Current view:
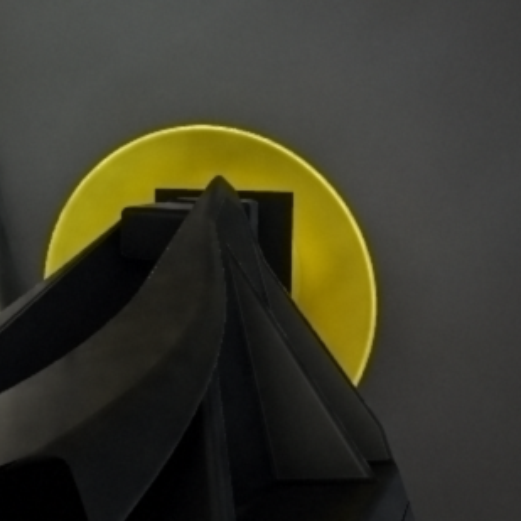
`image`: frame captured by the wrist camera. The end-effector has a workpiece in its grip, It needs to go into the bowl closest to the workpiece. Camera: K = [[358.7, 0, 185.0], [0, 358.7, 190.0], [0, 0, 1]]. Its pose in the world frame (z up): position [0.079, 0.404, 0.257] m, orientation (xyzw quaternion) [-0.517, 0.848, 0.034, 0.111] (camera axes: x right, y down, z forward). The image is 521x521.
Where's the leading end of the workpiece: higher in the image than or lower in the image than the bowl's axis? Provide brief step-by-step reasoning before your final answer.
Leading end at (218, 273), bowl at (192, 291)
Gap along the axis ≈ 35.4 mm
Pushed straight in, it lands at (227, 262)
Its miss has a component of 30.4 px toward the top of the picture
Scale that way ≈ 1.93 px/mm
Offset = 30.4 / 1.93 = 15.8 mm
So: Higher

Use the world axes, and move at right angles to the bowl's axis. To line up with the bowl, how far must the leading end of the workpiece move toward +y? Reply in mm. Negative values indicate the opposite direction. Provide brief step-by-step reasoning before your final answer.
Move to the right ≈ -18.4 mm, along [-0.45, -0.89, 0.00]
Move toward the bottom of the picture ≈ 15.7 mm, along [-0.89, 0.45, 0.00]
y: -18.4 × -0.89 + 15.7 × 0.45 = 23.4 mm
So: 23.4

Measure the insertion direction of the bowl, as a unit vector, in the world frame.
[0.00, 0.00, -1.00]

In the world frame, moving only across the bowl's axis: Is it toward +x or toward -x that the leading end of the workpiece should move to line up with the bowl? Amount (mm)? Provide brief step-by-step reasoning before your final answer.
Move to the right ≈ -18.4 mm, along [-0.45, -0.89, 0.00]
Move toward the bottom of the picture ≈ 15.7 mm, along [-0.89, 0.45, 0.00]
x: -18.4 × -0.45 + 15.7 × -0.89 = -5.7 mm
So: -x, 5.7 mm

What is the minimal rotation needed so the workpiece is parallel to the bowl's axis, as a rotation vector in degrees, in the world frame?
[13, -1, 0]

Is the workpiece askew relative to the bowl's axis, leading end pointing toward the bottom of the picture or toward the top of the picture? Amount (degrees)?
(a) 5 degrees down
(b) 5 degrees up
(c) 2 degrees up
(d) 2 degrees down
b

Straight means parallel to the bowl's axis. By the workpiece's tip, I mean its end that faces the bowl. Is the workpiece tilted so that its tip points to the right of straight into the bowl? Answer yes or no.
yes

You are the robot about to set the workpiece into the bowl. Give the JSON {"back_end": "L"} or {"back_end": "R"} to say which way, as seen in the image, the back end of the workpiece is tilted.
{"back_end": "L"}

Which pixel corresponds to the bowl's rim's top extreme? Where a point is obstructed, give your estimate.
(192, 128)

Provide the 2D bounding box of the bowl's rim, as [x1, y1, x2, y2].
[47, 129, 371, 463]

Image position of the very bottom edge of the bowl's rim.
(193, 462)

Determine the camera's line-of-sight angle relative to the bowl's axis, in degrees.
17 degrees

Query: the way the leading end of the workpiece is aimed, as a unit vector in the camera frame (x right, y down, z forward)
[0.41, -0.04, 0.91]

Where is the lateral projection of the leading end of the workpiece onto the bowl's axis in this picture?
(176, 308)
